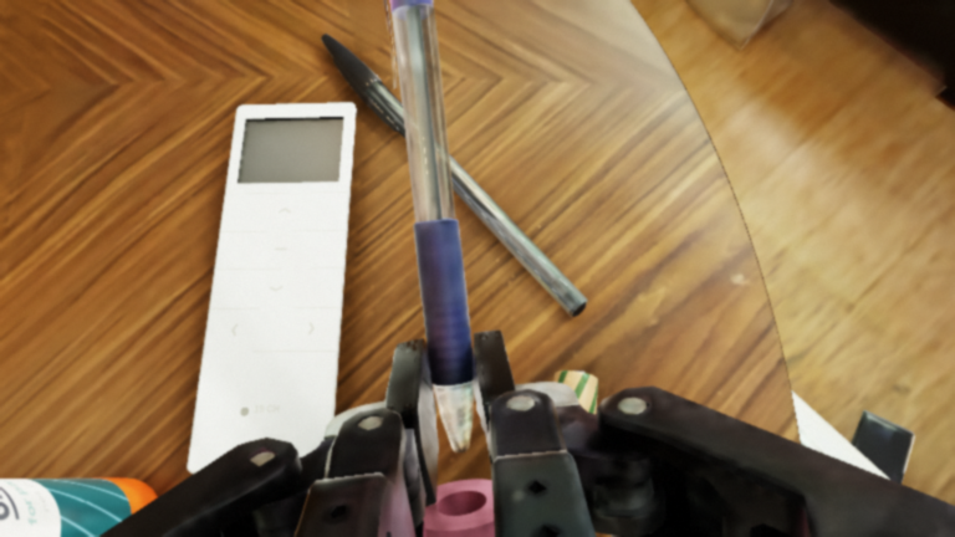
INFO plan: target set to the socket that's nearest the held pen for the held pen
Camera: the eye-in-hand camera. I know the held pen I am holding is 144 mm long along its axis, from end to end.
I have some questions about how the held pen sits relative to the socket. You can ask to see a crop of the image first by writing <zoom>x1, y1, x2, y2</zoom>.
<zoom>330, 287, 580, 537</zoom>
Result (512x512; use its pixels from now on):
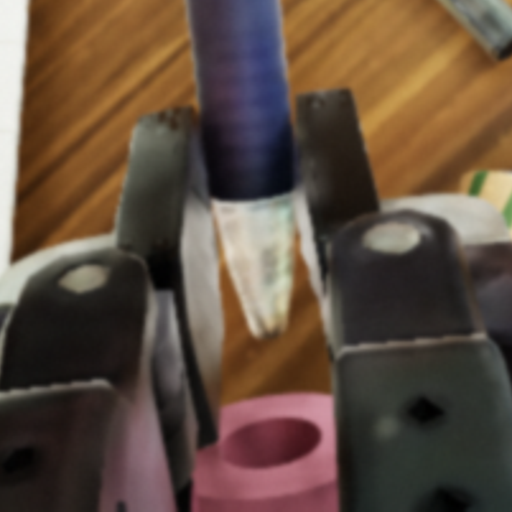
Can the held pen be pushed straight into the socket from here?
Not yet. Tilt the held pen's tail end 5 deg further from the camera, pivoting on its leading end. Shift the held pen 1.6 mm to the left and 4.9 mm nearer to the camera. Then guide it straight in.
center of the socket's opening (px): (270, 442)
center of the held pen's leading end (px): (269, 335)
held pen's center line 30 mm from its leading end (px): (243, 96)
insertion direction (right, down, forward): [0.13, 0.99, 0.08]
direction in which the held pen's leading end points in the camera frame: [0.10, 0.98, 0.16]
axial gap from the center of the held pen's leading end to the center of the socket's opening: 11.0 mm
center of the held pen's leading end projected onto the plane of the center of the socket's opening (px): (281, 422)
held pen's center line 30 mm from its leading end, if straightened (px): (237, 93)
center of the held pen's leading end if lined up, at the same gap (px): (258, 352)
